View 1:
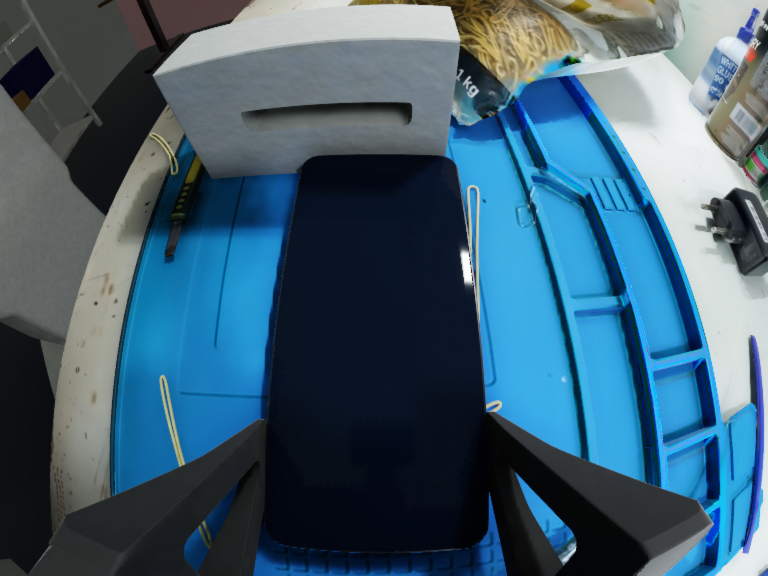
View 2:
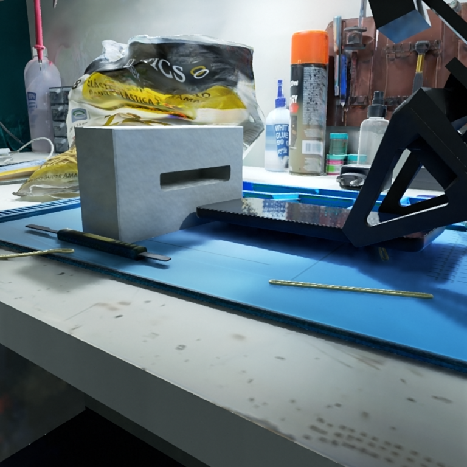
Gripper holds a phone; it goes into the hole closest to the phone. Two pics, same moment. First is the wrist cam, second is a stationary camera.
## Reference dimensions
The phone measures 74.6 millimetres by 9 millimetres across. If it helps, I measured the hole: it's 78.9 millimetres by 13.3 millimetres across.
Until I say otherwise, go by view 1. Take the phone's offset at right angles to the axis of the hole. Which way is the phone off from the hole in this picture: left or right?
right
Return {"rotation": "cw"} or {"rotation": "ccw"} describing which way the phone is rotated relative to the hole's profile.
{"rotation": "cw"}
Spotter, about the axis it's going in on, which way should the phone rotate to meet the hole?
Counterclockwise
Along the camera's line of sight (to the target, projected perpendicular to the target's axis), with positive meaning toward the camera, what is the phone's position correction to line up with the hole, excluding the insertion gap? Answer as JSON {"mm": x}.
{"mm": 20}
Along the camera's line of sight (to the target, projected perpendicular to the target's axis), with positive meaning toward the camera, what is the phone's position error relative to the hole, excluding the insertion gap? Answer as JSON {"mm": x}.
{"mm": -20}
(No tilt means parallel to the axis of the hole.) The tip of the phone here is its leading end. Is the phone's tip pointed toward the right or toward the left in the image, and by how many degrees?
Toward the left, 3°
